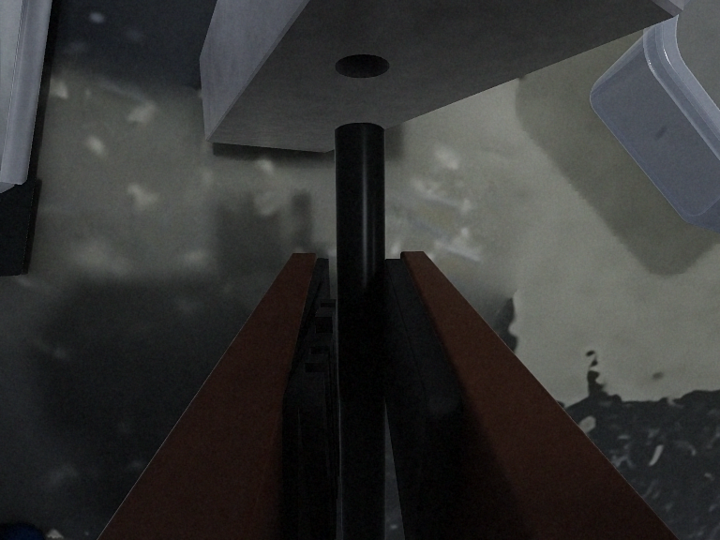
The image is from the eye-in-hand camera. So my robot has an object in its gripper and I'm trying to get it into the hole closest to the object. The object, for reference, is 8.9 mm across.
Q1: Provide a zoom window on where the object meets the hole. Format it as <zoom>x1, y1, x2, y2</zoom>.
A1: <zoom>160, 0, 510, 350</zoom>
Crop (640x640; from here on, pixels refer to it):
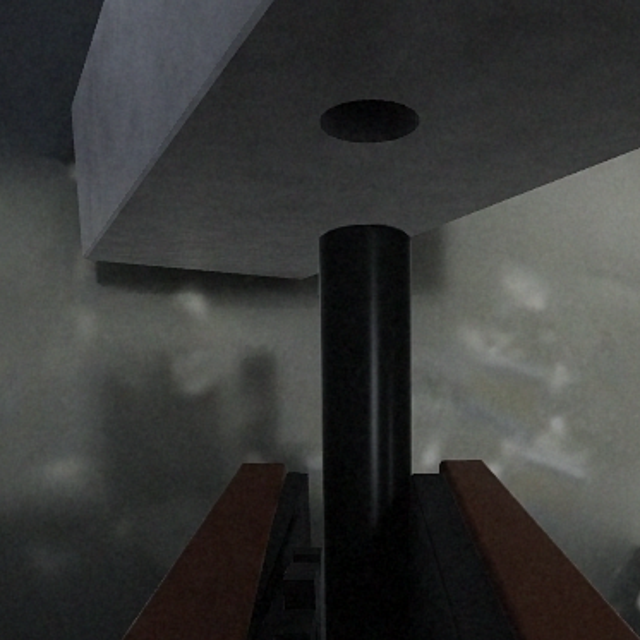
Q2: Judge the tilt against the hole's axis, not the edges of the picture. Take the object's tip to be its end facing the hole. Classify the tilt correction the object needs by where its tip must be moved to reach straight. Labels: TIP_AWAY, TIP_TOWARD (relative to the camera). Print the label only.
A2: TIP_TOWARD
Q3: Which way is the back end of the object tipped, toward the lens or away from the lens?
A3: Toward the lens
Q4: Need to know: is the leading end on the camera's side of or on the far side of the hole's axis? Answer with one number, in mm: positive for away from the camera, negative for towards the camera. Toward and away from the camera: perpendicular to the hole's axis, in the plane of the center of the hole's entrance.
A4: -6
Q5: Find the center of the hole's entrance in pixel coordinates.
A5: (369, 123)
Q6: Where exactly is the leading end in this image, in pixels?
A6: (364, 235)
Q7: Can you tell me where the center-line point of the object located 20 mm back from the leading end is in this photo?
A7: (366, 443)
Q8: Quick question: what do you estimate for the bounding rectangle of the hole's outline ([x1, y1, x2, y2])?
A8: [318, 99, 419, 142]
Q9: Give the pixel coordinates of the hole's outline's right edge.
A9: (419, 122)
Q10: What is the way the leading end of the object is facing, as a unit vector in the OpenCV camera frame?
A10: [-0.01, -0.99, -0.12]
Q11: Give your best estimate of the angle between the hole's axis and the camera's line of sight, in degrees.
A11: 68
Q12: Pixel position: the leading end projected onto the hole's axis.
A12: (370, 249)
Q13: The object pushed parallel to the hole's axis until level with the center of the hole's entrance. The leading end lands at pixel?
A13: (362, 96)
